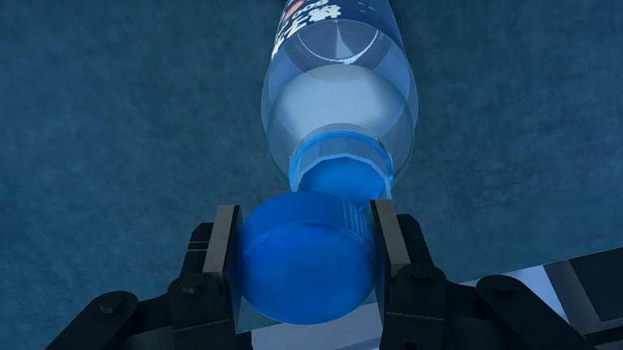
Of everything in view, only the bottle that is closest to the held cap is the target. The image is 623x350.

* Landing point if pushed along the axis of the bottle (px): (308, 186)
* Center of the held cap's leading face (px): (306, 243)
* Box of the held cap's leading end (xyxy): [238, 189, 373, 291]

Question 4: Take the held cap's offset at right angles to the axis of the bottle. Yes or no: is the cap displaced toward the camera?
Yes
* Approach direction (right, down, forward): [0.02, -0.51, 0.86]

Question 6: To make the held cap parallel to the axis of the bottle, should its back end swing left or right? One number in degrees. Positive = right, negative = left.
-3
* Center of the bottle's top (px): (341, 196)

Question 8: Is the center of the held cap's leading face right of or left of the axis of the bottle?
Left

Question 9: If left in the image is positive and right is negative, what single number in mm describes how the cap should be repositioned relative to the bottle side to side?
-11 mm

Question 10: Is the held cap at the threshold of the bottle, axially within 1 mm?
No

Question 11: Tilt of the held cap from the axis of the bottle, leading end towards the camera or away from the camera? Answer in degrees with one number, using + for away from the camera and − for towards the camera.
-5

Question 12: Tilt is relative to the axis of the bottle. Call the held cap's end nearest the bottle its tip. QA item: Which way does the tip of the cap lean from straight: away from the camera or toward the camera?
The tip leans 5° toward the camera.
